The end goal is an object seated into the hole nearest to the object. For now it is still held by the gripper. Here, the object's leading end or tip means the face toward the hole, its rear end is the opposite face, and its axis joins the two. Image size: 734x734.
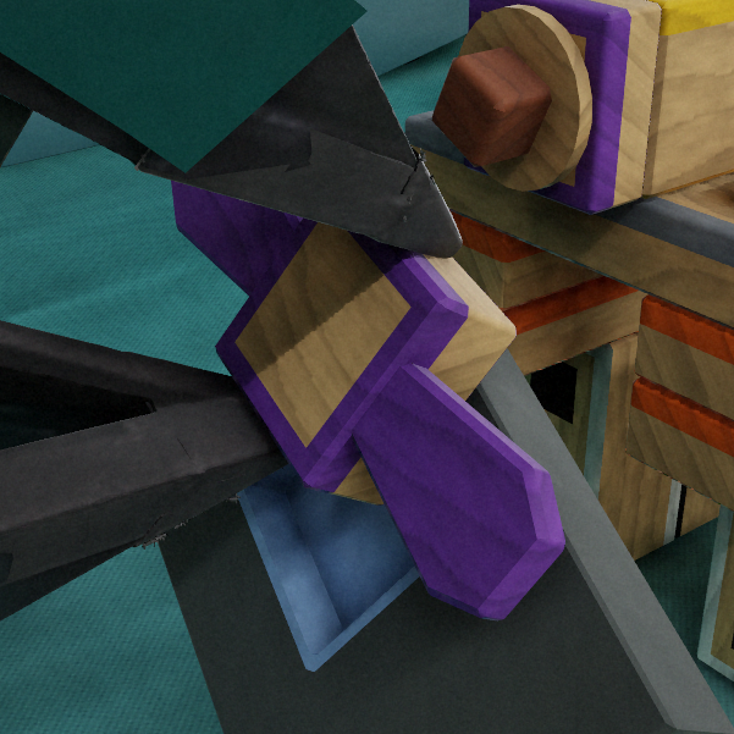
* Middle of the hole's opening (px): [345, 493]
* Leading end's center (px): [396, 355]
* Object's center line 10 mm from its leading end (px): [347, 336]
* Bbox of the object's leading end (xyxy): [288, 205, 525, 511]
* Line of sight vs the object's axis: 45°
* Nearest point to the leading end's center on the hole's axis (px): [333, 490]
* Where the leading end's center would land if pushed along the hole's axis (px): [408, 359]
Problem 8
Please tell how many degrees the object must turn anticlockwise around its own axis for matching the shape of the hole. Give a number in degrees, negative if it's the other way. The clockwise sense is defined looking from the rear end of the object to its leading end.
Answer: -9
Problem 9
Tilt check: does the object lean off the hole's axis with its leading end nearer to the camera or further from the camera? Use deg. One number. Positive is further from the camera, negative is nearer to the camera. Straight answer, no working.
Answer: 0
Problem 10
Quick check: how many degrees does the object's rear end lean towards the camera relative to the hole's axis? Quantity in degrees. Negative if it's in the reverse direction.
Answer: 0
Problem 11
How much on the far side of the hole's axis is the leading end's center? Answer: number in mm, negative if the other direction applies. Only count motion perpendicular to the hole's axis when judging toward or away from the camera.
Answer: -4.3
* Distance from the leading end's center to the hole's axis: 21.5 mm
